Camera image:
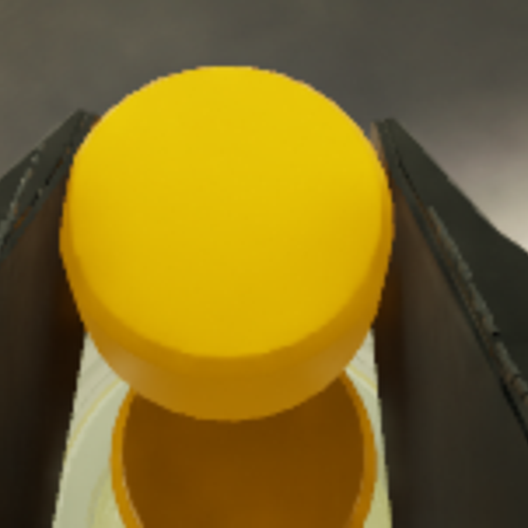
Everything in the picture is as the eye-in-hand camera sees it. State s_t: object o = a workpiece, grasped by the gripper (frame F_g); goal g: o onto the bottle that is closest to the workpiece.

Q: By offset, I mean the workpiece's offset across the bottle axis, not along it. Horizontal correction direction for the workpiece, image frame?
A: right
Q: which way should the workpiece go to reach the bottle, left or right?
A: right
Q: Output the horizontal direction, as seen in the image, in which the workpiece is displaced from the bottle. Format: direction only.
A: left
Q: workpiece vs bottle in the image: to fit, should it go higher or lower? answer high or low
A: low
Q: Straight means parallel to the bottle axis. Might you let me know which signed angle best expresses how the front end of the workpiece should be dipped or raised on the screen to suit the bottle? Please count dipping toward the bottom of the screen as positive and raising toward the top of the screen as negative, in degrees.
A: -6°
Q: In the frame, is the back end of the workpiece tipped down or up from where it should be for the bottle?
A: up
